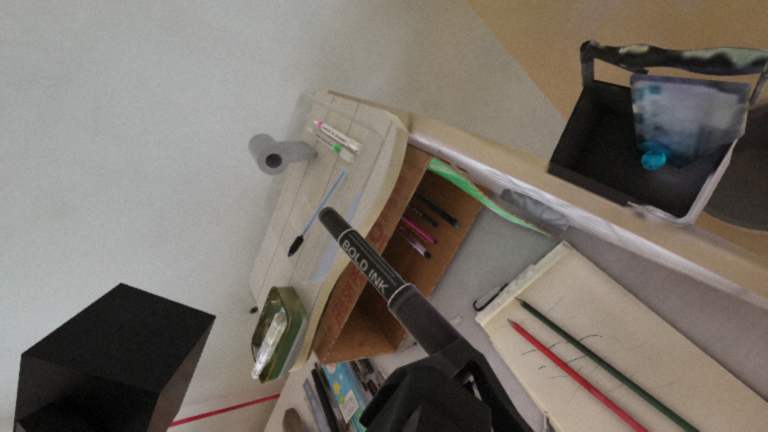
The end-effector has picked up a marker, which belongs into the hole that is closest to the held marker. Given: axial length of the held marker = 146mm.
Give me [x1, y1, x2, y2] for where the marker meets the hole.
[210, 120, 370, 280]
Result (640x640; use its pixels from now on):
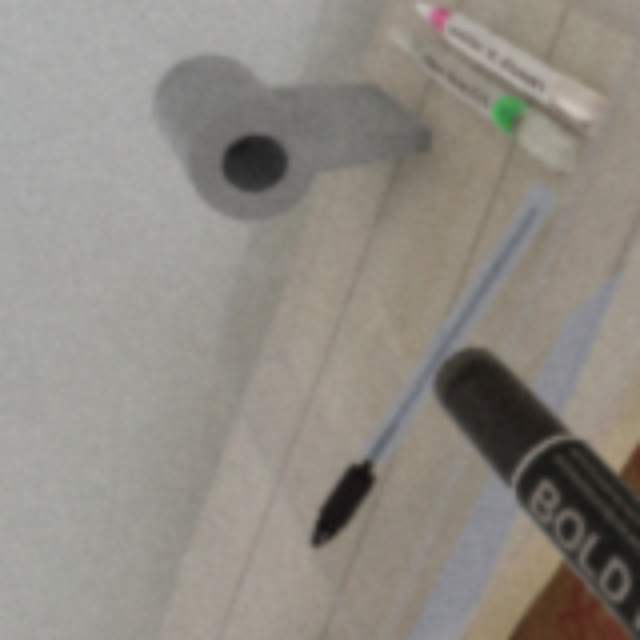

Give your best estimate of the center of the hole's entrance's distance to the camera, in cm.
36.2 cm

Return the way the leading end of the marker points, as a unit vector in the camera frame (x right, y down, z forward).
[-0.61, -0.55, 0.56]

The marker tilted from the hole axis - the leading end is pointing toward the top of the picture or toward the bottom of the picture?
up

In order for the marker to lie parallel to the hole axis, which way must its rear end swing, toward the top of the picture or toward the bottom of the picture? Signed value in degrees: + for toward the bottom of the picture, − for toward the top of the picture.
-8.8

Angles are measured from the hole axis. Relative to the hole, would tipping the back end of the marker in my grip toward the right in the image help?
No

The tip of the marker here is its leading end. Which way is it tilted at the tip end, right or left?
left

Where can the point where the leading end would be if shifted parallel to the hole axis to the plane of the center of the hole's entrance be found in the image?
(260, 134)

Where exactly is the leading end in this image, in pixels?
(460, 370)

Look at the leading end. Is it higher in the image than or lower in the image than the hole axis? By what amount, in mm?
higher, 8.1 mm

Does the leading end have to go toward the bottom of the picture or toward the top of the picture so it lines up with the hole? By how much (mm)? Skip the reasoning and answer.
down, 8.1 mm

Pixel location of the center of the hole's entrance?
(255, 163)

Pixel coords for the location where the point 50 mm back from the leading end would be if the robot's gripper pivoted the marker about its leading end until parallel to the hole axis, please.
(578, 509)

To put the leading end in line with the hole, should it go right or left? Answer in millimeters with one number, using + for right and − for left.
-3.2
